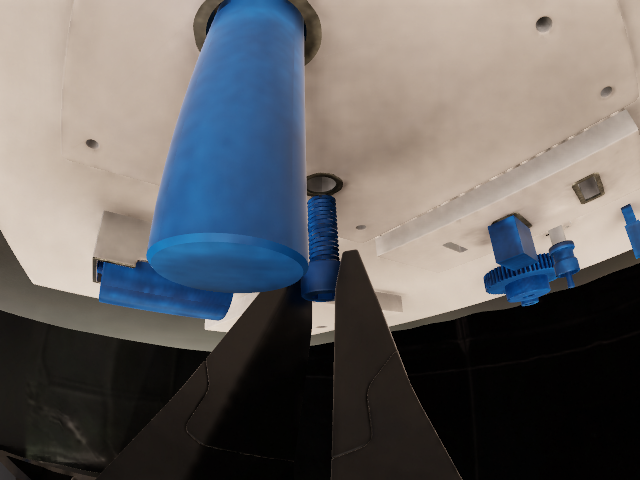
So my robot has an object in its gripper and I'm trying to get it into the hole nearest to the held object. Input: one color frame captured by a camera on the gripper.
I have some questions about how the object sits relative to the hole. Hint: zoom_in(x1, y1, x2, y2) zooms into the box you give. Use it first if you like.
zoom_in(220, 140, 410, 330)
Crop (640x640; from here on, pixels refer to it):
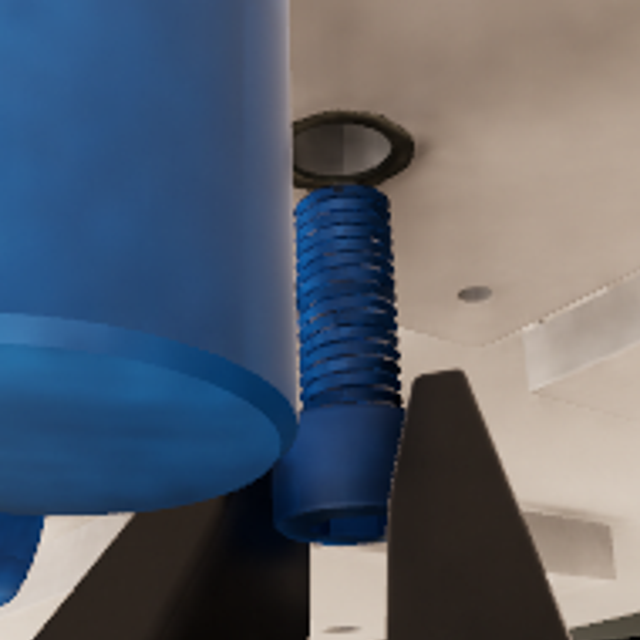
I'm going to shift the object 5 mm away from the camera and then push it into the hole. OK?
No. That move goes the wrong way. Shift the object 5 mm toward the camera. Then push it straight in.
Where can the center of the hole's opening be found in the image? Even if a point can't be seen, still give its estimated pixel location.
(338, 154)
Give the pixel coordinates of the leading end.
(341, 206)
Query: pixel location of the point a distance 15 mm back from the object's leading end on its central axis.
(349, 369)
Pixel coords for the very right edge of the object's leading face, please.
(390, 203)
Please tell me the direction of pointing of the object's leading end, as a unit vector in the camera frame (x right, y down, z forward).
[-0.04, -0.92, 0.39]
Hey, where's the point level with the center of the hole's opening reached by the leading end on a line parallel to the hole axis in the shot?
(340, 183)
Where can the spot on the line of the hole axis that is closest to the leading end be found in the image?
(339, 177)
